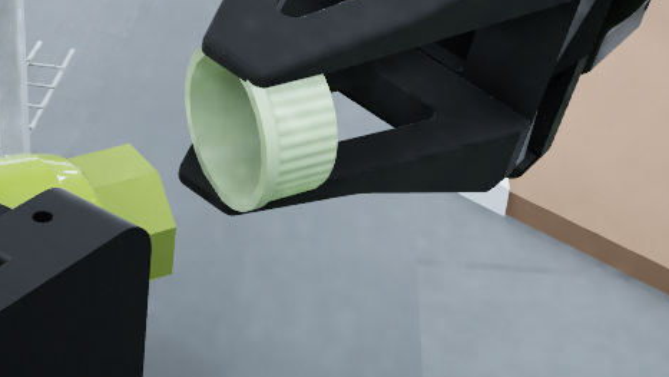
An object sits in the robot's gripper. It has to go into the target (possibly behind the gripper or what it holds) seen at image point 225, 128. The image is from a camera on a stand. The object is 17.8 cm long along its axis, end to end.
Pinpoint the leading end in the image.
[139, 214]

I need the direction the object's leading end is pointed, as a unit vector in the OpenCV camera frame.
[0.78, -0.22, 0.59]

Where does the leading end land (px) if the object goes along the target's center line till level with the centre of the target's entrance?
[229, 189]

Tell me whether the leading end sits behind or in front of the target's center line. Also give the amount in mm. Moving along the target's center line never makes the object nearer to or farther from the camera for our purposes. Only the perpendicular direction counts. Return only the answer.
5.3 mm behind

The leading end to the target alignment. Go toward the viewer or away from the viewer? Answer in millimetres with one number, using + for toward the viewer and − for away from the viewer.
5.3

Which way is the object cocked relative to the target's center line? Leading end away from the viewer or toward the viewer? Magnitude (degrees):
5° away

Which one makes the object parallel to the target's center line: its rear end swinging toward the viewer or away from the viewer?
away

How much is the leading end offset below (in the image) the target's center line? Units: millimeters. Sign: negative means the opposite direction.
11.2
